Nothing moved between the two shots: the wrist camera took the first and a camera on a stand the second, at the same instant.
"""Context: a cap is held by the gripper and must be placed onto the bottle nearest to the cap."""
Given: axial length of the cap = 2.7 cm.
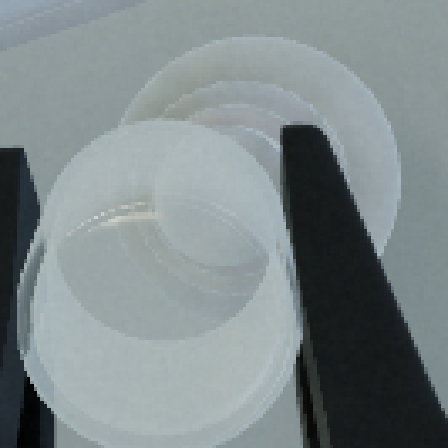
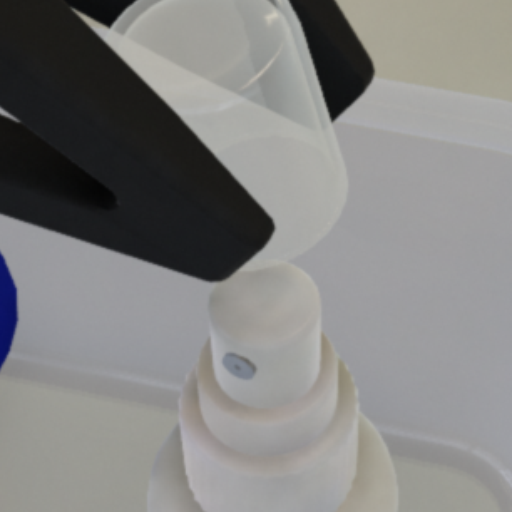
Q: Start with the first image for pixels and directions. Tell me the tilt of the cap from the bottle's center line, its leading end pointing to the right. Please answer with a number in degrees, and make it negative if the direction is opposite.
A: -6

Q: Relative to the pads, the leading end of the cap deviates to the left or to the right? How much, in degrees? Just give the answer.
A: 0 deg

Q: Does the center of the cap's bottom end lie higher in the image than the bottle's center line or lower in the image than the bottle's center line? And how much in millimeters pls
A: 3.1 mm lower

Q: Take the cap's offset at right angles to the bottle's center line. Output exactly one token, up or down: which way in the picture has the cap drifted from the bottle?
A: down

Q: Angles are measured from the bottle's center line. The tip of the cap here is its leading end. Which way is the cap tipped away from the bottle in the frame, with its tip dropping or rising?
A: rising

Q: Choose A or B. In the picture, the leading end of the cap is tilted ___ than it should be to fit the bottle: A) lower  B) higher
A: B
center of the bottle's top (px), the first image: [222, 196]
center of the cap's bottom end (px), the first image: [163, 237]
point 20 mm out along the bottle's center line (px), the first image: [203, 205]
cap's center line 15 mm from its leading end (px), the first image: [161, 284]
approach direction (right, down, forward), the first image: [0.17, 0.18, 0.97]
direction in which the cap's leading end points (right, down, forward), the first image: [0.07, -0.01, 1.00]
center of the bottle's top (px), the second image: [264, 299]
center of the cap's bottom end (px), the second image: [258, 200]
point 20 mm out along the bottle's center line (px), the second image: [259, 192]
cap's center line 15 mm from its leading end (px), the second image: [224, 112]
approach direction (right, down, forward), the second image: [-0.03, 0.65, 0.76]
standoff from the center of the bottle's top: 12.4 mm
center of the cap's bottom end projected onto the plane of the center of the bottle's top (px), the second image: [261, 265]
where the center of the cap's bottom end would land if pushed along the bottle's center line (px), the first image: [178, 229]

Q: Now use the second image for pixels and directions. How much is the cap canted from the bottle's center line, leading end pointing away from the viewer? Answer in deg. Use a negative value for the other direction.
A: -2
